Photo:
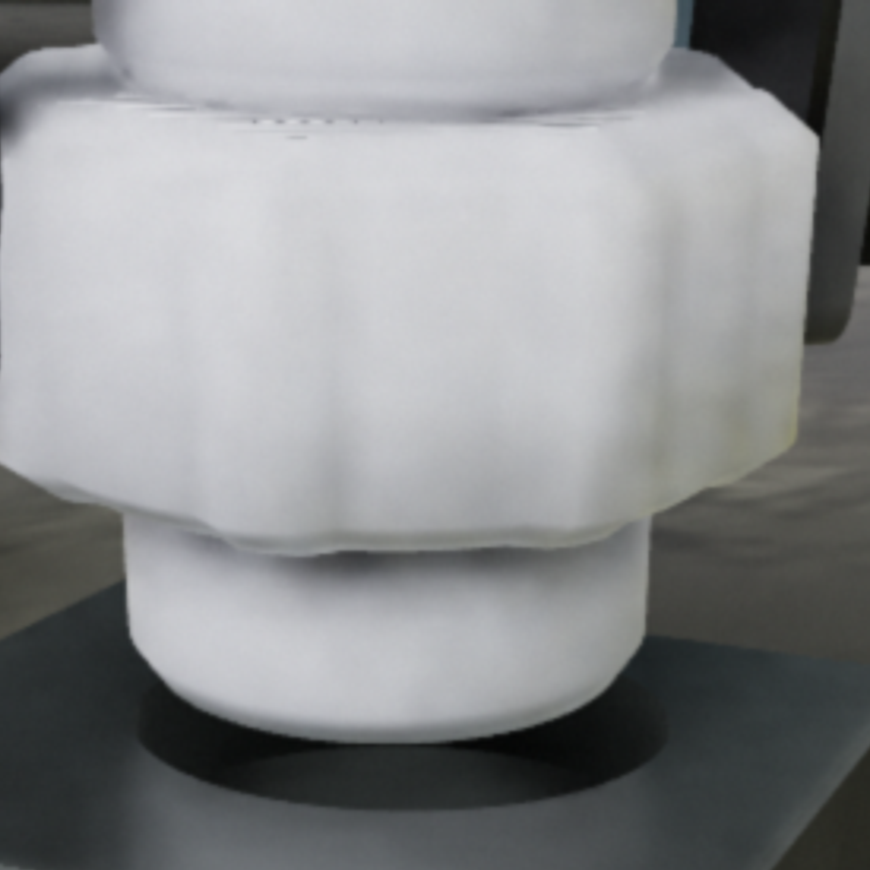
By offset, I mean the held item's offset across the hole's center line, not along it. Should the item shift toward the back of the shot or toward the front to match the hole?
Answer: Toward the front

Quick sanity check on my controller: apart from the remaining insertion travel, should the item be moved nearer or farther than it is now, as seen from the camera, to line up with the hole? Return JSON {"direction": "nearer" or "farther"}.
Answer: {"direction": "nearer"}

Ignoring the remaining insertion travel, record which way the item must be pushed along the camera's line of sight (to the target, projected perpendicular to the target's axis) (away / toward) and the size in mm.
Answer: Toward, 4 mm

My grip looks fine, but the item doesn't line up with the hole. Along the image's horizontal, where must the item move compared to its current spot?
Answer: To the right of it.

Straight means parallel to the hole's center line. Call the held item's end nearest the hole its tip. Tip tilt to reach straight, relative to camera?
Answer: 4° toward the camera.

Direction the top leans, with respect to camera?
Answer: Toward the camera.

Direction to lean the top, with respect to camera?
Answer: Away from the camera.
